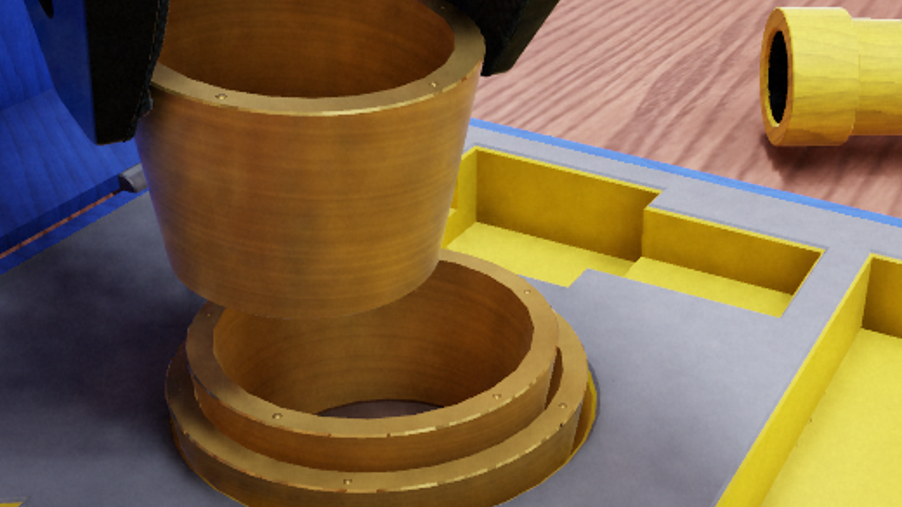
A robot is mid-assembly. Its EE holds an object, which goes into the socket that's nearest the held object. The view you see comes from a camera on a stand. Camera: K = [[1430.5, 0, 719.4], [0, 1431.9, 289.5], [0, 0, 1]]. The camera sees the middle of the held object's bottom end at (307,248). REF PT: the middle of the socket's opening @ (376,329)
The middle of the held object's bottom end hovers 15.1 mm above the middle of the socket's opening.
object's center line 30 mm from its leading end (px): (302,33)
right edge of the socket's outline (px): (532,320)
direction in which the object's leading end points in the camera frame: [-0.13, 0.84, 0.53]
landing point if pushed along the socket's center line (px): (313,346)
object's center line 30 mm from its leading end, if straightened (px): (292,28)
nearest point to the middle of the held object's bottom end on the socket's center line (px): (373,232)

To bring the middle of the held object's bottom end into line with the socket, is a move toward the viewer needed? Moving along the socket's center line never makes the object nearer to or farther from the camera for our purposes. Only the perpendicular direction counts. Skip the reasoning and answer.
no

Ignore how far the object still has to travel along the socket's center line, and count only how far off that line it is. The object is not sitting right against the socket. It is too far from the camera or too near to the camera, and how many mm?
Too near to the camera, by 3.7 mm.

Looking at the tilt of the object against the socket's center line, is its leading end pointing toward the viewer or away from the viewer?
away

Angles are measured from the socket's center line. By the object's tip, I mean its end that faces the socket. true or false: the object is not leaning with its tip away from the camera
false

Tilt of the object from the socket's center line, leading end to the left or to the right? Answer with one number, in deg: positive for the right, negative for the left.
-2
